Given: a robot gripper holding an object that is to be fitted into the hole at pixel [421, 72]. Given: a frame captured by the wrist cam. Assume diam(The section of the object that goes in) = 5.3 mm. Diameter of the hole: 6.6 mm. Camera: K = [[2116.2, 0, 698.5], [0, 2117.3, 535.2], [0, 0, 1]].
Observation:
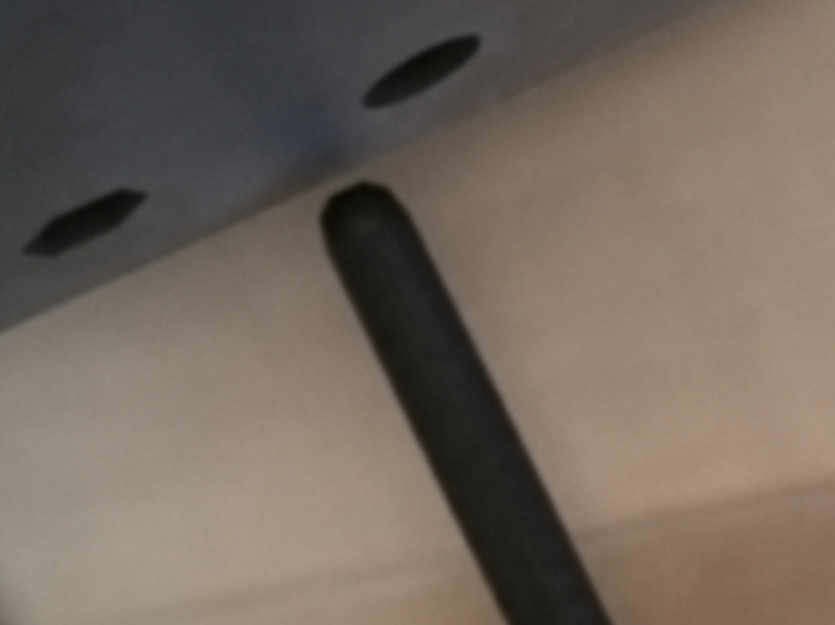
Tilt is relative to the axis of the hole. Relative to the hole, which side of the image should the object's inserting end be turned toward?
Left
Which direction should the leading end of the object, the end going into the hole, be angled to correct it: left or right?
left
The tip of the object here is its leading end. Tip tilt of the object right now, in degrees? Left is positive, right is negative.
-3.9°
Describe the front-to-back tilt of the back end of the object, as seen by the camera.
Leaning away from the camera
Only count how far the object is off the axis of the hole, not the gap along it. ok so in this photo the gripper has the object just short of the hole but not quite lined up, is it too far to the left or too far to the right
too far to the left
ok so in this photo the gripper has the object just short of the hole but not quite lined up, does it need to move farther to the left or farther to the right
farther to the right
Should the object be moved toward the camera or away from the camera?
toward the camera
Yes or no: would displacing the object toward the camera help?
Yes
